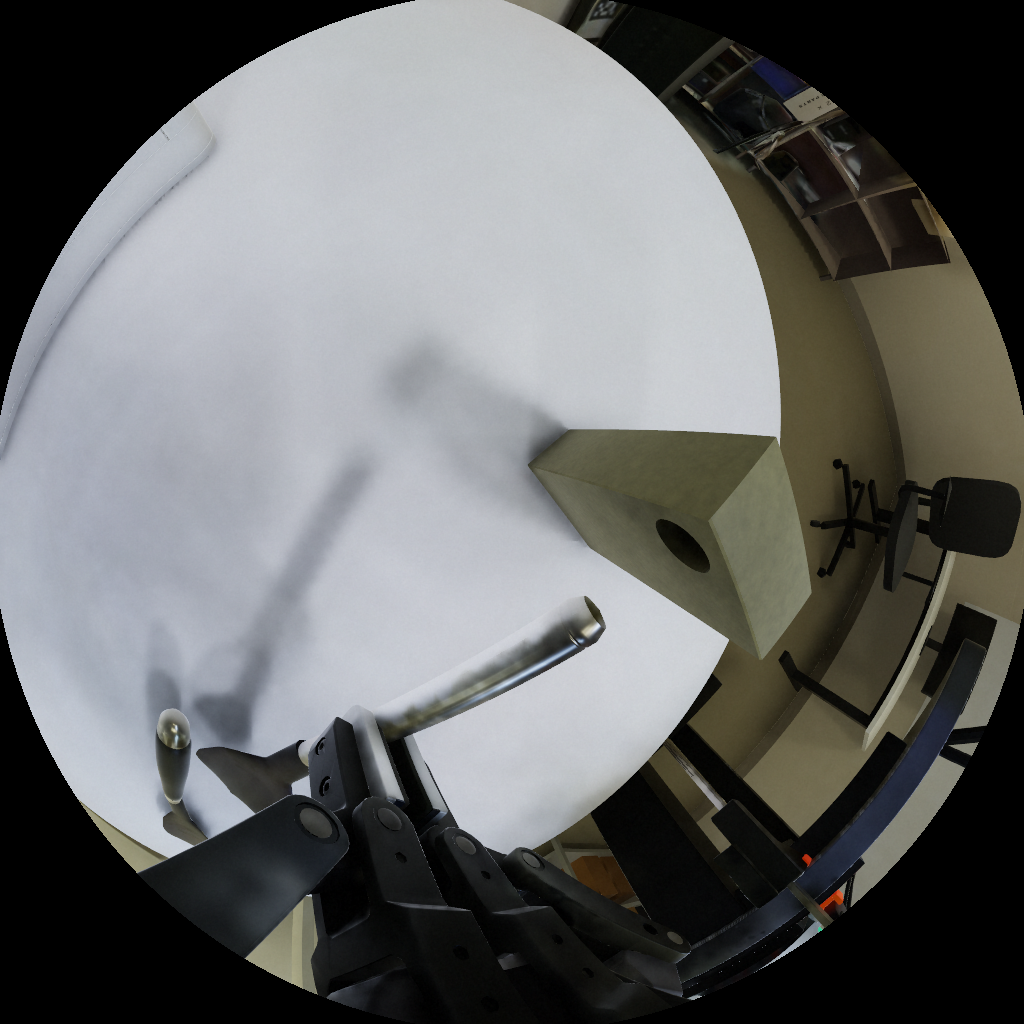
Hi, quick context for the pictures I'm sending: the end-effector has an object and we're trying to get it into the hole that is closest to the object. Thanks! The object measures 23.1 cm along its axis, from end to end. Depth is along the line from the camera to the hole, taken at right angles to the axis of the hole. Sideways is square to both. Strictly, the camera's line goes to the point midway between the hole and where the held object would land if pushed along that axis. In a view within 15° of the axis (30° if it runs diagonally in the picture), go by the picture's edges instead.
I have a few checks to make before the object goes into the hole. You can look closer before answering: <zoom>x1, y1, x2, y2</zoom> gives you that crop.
<zoom>460, 460, 830, 830</zoom>
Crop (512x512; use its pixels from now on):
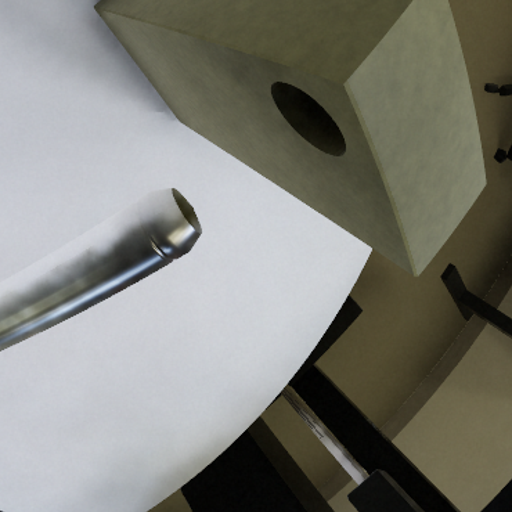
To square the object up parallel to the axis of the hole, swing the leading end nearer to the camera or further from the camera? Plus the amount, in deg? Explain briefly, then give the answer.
If it were straight, the object would be seen about 86° from end-on
It's seen about 98° from end-on
Its back end leans 98 - 86 = 12° further from the camera, so its leading end points nearer to the camera
Answer: further, 12 deg
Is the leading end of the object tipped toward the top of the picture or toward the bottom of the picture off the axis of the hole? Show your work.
Leading end at (192, 206)
20 mm back along its center line: (84, 276)
If it were straight, that would be at (88, 295)
The difference has a component of 18.2 px toward the top of the picture
At about 6.54 px/mm, that's 18.2 / 6.54 = 2.8 mm
Its back end leans asin(2.8 / 20) = 8° that way, so its leading end points toward the bottom of the picture
Answer: down
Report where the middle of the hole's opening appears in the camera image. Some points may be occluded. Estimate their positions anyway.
(307, 119)
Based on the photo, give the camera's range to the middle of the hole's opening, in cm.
7.8 cm
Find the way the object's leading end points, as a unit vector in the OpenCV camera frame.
[0.77, -0.61, -0.18]
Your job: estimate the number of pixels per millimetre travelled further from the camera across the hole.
2.2
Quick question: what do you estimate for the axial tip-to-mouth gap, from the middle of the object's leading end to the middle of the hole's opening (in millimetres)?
21.7 mm
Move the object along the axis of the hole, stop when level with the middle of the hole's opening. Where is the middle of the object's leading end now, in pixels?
(294, 106)
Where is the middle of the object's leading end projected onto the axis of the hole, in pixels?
(205, 220)
